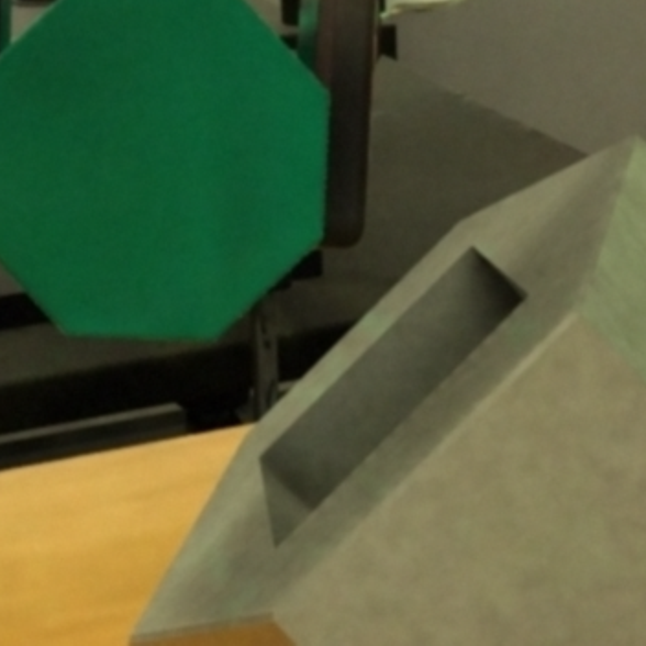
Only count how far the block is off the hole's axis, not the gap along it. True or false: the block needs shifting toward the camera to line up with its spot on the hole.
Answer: False
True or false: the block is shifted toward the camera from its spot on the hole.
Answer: True
